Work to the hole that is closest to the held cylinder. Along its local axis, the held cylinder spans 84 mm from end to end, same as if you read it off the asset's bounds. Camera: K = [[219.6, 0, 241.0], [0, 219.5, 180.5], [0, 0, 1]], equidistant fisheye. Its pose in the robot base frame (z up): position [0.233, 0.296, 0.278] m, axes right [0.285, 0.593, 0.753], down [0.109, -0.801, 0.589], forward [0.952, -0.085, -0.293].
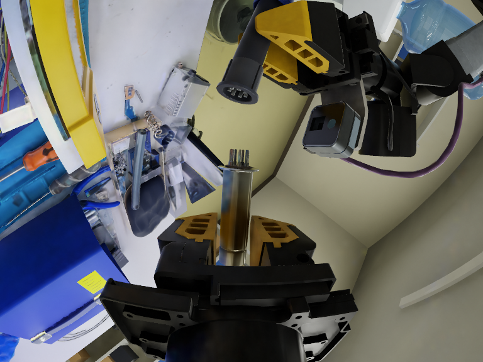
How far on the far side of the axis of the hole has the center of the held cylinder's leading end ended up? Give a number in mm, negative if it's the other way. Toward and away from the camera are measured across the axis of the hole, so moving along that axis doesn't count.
7
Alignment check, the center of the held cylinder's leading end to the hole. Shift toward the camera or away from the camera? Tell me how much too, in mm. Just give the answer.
toward, 7 mm
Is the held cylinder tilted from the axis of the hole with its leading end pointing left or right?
left
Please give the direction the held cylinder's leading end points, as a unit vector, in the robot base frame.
[-0.22, 0.84, -0.49]
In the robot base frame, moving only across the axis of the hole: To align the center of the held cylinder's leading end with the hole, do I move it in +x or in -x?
-x
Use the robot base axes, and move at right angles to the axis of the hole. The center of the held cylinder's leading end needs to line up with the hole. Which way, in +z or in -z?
-z
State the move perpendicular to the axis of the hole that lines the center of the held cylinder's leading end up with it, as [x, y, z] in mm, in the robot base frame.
[-12.3, -3.4, -9.6]
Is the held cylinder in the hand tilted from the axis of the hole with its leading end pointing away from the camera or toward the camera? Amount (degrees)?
toward, 8 deg
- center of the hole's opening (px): (236, 94)
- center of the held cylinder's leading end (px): (239, 149)
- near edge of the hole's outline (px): (238, 89)
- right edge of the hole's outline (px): (251, 99)
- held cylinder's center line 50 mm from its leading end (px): (235, 219)
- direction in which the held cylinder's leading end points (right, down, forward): [0.07, -0.99, -0.14]
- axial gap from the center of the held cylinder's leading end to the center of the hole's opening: 34 mm
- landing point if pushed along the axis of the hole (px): (254, 104)
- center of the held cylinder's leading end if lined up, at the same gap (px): (220, 141)
